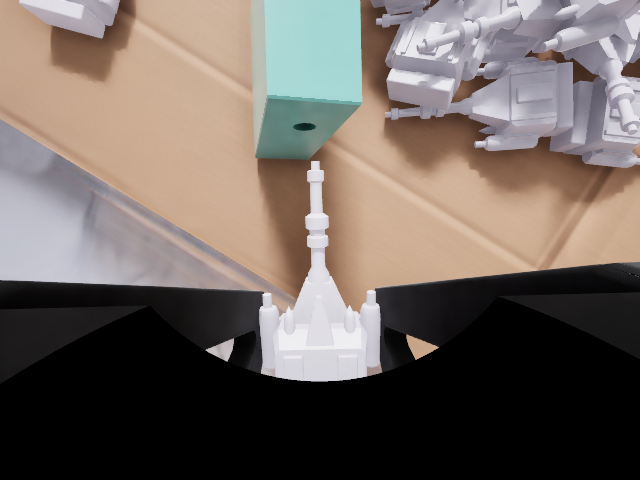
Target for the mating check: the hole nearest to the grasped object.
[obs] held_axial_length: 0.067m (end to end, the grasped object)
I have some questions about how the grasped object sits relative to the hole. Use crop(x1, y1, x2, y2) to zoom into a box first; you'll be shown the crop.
crop(160, 60, 400, 300)
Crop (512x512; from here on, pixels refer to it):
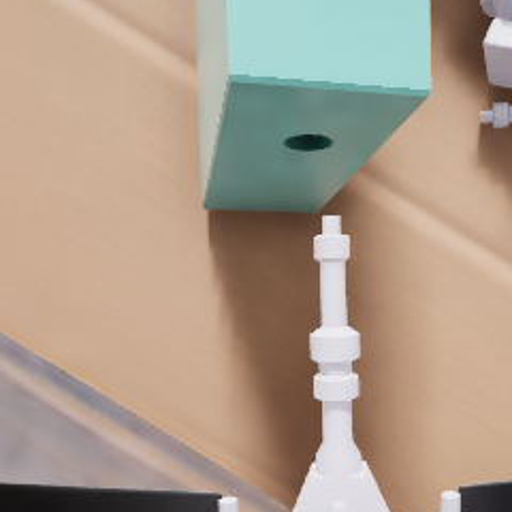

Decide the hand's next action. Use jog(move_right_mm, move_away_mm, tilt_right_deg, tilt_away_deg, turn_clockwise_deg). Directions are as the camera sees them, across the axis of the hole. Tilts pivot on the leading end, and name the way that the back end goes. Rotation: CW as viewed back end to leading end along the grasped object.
jog(-2.6, 9.1, 0, -11, 0)

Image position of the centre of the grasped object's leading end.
x=330, y=215

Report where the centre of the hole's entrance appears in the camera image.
x=308, y=142

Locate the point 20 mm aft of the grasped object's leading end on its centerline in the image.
x=335, y=376

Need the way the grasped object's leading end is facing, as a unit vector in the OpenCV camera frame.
[-0.03, -0.98, -0.22]

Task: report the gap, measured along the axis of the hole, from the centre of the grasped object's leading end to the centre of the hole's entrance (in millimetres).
11.8

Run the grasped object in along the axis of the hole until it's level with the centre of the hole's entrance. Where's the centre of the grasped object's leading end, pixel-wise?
x=328, y=117

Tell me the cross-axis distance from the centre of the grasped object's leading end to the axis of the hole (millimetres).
9.5
